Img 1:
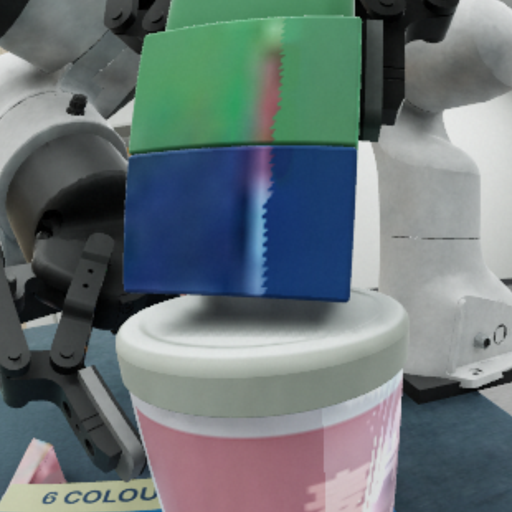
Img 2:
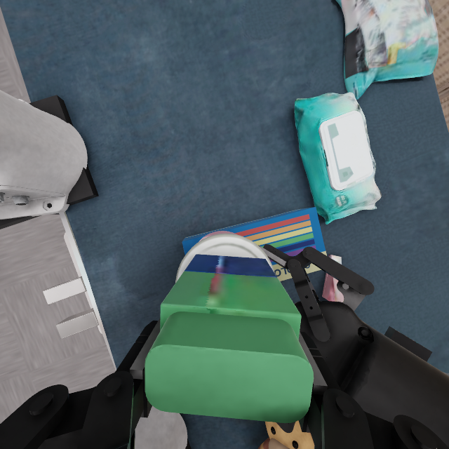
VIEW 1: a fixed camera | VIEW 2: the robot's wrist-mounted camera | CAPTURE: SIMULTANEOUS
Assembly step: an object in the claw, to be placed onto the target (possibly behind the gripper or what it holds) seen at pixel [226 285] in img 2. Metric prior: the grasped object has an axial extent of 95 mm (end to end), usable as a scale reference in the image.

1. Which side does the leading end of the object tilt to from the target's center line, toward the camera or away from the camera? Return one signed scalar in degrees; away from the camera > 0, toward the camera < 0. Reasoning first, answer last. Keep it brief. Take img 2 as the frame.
If it were straight, the object would be seen about 21° from end-on
It's seen about 27° from end-on
Its tail end leans 27 - 21 = 6° away from the camera, so its leading end points toward the camera
Final answer: -6
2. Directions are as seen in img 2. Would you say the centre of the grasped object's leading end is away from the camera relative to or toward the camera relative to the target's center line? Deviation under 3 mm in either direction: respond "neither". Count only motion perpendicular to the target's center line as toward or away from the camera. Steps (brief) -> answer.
Img 2: leading end at (228, 289), target at (226, 285)
Img 1: leading end at (255, 287), target at (260, 307)
Let g be the gap along the axis, d the offset away from img 2's camera, and s the offset to the right in img 2
s ≈ 1.1 mm
In img 2 it looks 3.1 mm out along the axis: 0.35 g + 0.94 d - 0.01 s = 3.1
In img 1 it looks 6.8 mm out along the axis: 0.97 g + 0.23 d = 6.8
Solving: g = 6.8 mm, d = 0.8 mm
Final answer: neither
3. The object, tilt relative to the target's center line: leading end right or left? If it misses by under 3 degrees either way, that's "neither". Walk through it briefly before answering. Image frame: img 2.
Leading end at (228, 289)
50 mm back along its center line: (227, 330)
If it were straight, that would be at (234, 321)
The difference has a component of 8.5 px left
At about 1.68 px/mm, that's 8.5 / 1.68 = 5.1 mm
Its tail end leans asin(5.1 / 50) = 6° that way, so its leading end points right
Final answer: right
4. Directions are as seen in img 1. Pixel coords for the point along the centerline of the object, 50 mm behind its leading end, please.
(262, 134)
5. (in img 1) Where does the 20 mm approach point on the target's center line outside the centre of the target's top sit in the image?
(255, 246)
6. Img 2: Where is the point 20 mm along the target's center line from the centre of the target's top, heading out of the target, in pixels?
(228, 294)
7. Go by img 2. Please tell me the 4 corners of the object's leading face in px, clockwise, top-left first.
(195, 253), (266, 258), (260, 323), (193, 318)
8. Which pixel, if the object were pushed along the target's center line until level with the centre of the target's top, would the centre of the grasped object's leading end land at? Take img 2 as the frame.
(227, 286)
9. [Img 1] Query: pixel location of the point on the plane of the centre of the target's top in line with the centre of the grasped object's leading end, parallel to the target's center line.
(256, 307)
